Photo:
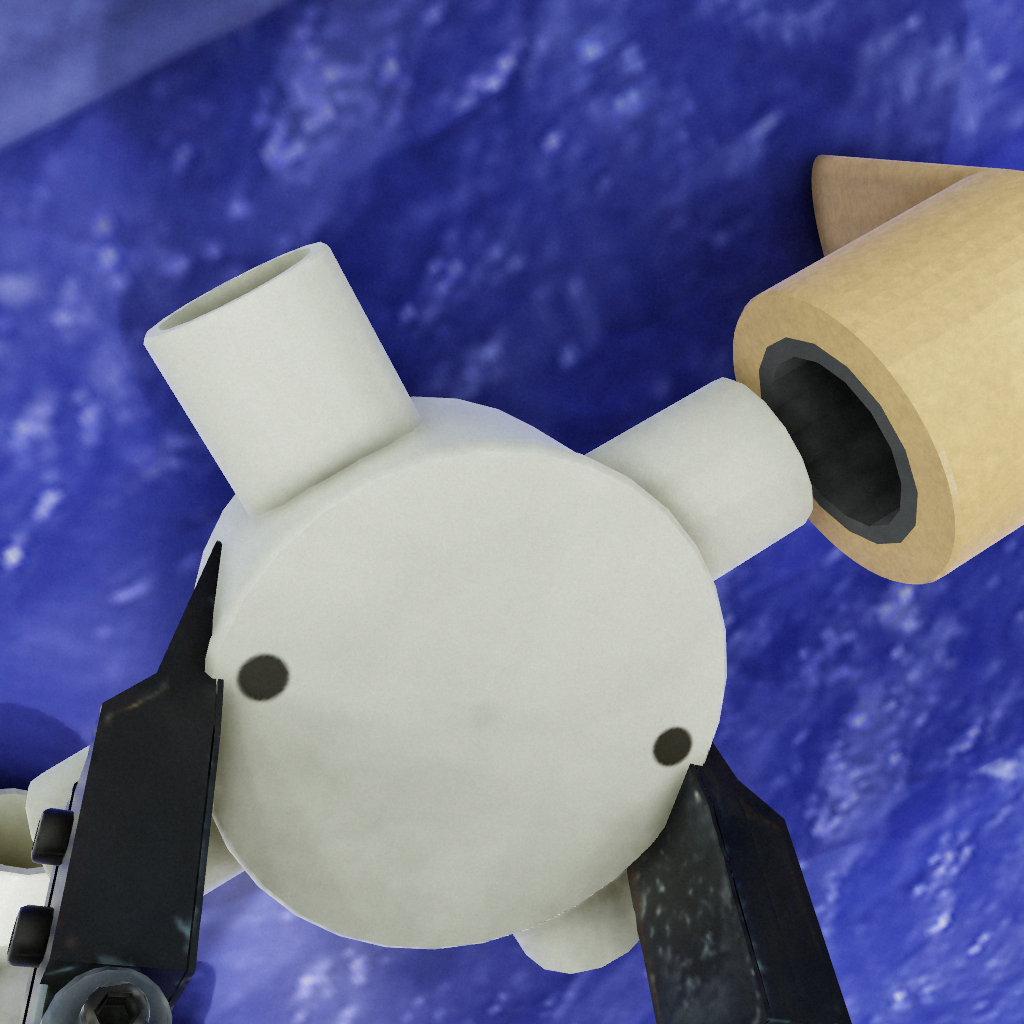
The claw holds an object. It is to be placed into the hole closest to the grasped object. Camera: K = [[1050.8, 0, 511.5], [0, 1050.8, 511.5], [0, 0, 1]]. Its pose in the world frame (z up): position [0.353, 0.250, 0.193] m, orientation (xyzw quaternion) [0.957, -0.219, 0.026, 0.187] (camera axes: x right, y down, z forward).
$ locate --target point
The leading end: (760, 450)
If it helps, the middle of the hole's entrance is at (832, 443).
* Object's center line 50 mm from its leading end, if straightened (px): (467, 625)
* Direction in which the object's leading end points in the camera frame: [0.85, -0.50, 0.14]

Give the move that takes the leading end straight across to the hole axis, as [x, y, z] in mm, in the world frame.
[3.2, 2.6, 14.2]
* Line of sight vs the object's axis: 69°

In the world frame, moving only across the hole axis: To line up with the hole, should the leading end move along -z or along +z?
+z

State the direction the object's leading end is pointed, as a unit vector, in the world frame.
[0.98, 0.02, -0.19]

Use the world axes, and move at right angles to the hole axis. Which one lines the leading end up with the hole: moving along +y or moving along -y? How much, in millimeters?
+y, 3 mm
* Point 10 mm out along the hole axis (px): (771, 479)

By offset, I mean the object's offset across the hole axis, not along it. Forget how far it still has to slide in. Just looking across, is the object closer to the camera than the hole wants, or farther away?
farther away

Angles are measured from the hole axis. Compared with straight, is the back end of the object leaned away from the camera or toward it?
Away from the camera

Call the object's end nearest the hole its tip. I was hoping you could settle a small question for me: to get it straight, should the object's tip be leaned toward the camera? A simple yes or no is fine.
No
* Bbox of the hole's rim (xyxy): [771, 356, 900, 526]
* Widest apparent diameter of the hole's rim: 192 px
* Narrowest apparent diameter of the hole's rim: 88 px
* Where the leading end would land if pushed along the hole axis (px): (778, 439)

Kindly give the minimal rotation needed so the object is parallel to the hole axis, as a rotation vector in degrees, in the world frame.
[0, 1, -1]
